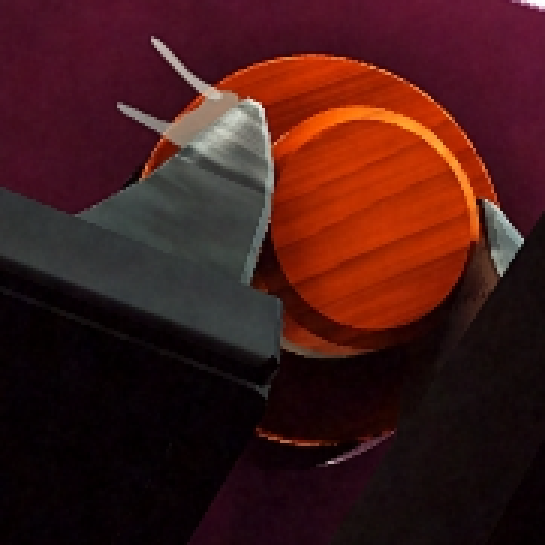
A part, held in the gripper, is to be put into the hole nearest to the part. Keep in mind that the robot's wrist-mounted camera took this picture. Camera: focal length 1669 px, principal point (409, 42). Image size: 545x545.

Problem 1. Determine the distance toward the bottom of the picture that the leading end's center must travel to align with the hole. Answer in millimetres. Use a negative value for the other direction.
1.3

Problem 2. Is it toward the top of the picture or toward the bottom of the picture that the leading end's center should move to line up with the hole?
down

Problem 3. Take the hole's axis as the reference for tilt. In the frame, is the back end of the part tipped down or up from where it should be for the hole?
down

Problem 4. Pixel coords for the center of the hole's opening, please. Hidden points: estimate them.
(286, 278)

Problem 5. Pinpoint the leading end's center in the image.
(317, 248)

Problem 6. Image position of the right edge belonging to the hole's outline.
(462, 286)

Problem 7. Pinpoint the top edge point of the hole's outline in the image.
(290, 99)

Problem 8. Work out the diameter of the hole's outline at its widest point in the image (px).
373 px

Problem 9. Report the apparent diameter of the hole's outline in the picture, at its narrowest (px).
360 px

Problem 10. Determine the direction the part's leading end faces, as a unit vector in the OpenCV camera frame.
[-0.34, 0.25, 0.91]

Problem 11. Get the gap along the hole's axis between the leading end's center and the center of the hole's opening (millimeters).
10.1 mm

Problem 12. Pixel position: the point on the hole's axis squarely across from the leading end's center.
(309, 262)

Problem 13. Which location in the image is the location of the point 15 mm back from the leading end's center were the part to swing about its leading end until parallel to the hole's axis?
(358, 218)

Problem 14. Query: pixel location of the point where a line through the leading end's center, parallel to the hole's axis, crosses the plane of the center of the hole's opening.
(293, 265)
